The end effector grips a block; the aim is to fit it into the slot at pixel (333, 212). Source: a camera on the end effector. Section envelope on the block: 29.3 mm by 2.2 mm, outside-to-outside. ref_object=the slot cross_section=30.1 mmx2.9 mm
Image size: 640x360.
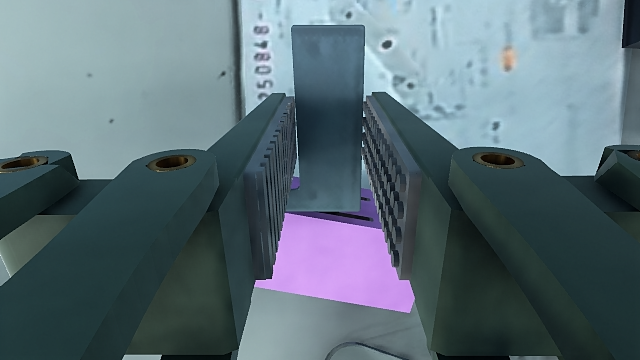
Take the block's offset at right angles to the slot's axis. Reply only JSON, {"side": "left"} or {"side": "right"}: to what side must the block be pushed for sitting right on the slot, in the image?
{"side": "right"}

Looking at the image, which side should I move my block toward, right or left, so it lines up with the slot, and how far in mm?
Right, 4.3 mm

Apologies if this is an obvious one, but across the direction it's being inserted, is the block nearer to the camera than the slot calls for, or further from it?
nearer

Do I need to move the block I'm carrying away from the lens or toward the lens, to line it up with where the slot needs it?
I need to move it away from the lens.

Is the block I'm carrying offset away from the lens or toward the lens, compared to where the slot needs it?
It's offset toward the lens.

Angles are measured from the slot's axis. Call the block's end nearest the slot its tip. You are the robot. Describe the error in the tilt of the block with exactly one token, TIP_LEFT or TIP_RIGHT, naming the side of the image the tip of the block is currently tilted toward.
TIP_RIGHT

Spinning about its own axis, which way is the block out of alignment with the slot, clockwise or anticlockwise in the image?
It's out anticlockwise.

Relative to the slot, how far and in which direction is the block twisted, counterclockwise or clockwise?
It's twisted 3.1° counterclockwise.

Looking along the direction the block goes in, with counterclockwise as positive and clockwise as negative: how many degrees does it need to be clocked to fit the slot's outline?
-3.1°
